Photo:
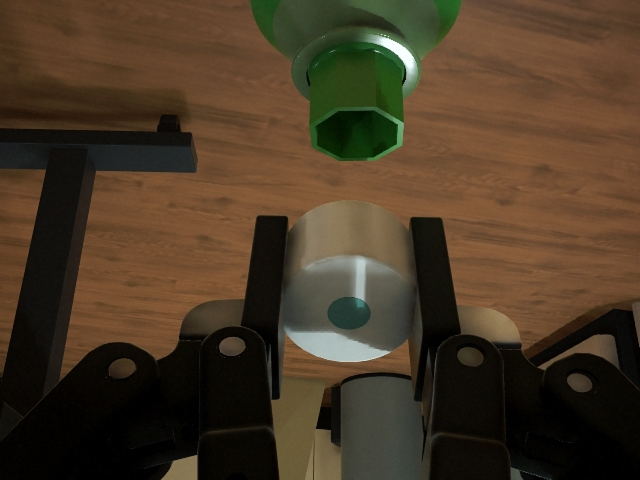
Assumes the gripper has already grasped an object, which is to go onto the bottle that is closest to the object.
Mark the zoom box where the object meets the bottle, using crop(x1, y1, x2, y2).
crop(170, 60, 530, 420)
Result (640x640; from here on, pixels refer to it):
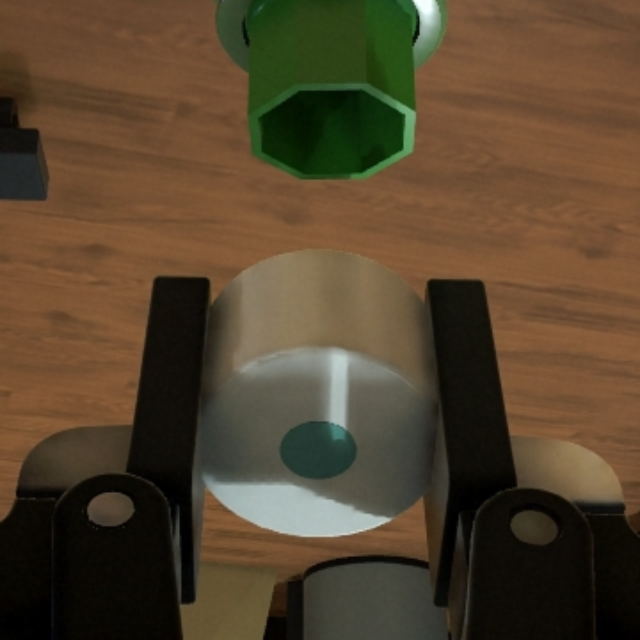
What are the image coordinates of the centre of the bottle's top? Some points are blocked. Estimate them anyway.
(331, 134)
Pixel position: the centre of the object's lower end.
(317, 343)
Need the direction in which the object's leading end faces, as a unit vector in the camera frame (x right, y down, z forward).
[0.03, -0.59, 0.80]
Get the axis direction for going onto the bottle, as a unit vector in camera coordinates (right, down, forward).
[0.02, -0.89, 0.46]
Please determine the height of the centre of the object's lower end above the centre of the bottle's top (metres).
0.0324 m
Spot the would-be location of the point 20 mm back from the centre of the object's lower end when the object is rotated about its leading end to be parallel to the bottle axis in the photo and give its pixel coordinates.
(318, 489)
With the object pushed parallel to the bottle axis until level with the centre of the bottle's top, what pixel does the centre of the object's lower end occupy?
(317, 135)
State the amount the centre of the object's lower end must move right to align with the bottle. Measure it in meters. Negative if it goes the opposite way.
+0.0020
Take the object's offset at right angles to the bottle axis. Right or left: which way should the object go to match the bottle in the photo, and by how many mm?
Right, 2.0 mm
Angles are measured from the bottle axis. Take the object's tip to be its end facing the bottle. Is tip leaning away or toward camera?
away
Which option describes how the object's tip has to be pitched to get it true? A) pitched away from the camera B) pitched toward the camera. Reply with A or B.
B
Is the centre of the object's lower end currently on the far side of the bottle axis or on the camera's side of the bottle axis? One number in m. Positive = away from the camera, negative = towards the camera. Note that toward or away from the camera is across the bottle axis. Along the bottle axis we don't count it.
+0.0003
